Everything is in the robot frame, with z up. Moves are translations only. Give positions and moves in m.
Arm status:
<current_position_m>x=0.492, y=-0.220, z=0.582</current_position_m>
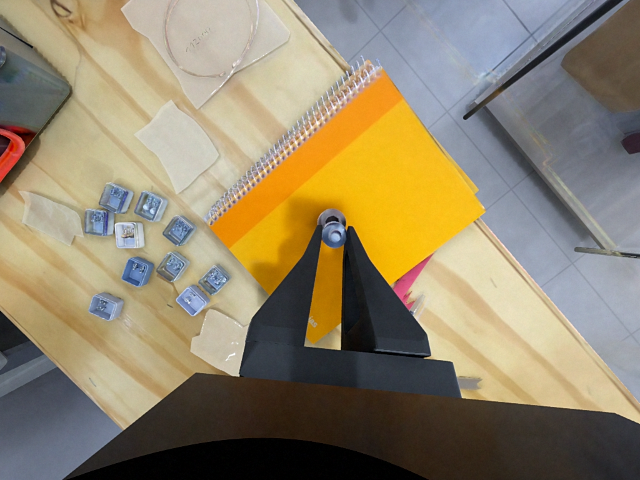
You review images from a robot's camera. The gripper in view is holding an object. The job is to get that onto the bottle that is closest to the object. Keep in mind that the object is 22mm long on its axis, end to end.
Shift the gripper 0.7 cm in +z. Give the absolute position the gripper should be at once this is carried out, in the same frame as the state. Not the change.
x=0.492, y=-0.220, z=0.589
